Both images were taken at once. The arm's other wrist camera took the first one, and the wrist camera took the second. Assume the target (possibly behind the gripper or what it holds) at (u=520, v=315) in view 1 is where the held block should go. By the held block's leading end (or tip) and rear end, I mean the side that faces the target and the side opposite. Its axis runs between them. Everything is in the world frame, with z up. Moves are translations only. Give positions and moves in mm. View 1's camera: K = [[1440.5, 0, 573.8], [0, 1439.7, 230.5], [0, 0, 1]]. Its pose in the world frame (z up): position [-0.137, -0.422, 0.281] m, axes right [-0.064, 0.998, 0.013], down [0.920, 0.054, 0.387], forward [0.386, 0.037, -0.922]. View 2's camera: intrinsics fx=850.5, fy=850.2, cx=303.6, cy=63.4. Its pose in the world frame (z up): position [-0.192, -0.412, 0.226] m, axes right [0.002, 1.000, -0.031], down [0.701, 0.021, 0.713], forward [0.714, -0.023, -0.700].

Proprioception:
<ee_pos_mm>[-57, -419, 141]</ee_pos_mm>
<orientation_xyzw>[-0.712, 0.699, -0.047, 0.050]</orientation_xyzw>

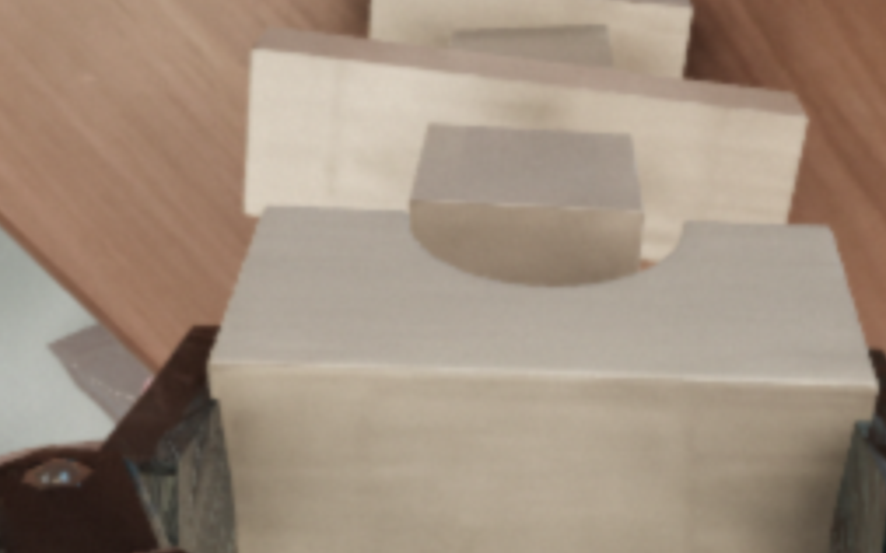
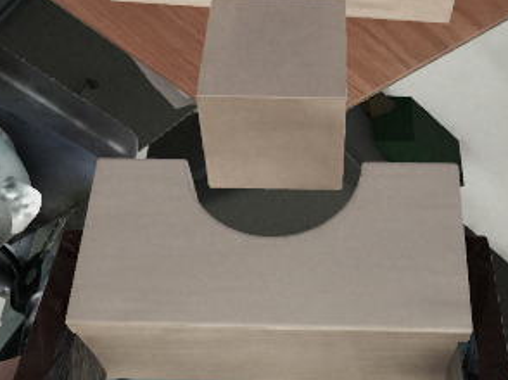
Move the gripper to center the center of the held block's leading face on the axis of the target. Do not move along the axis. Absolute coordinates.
[-49, -422, 141]
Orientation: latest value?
[-0.712, 0.699, -0.047, 0.050]
